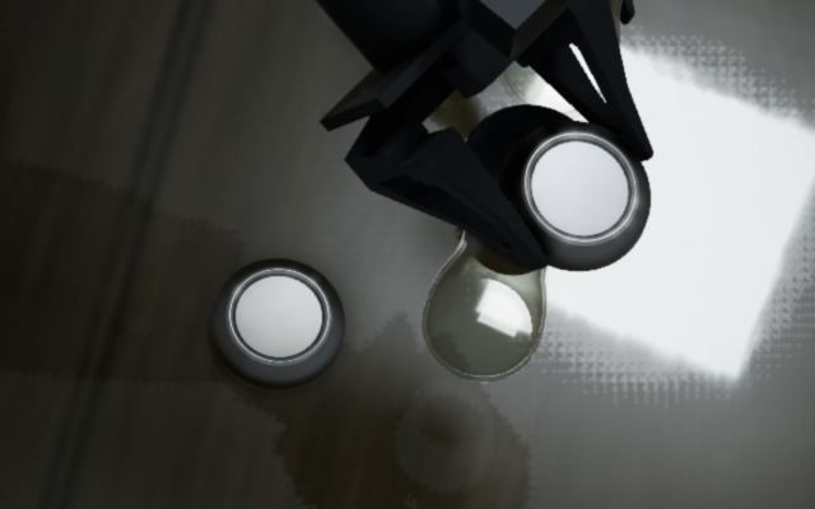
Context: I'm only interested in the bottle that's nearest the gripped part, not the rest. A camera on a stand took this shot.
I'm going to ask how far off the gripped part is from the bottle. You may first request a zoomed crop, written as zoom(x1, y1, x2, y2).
zoom(390, 10, 770, 390)
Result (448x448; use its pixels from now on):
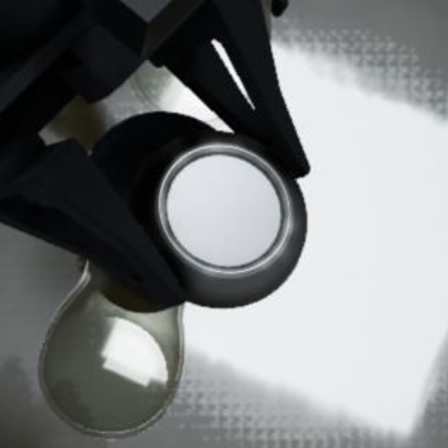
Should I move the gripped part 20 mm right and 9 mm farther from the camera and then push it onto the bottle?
Not yet. That move goes the wrong way. Tilt the gripped part's top 6.7 degrees left and 2.1 degrees farther from the camera, pivoting on its bottom. Shift the gripped part 20 mm left and 9 mm farther from the camera. Then slide it straight on.
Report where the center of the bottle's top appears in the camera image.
[166, 187]
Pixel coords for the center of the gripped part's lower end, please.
[215, 221]
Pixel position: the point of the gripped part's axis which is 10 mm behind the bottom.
[222, 212]
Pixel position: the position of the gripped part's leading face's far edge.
[242, 141]
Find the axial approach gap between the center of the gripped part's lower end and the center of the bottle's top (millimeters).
6 mm
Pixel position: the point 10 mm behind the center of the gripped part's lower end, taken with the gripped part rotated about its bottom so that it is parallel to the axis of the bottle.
[219, 210]
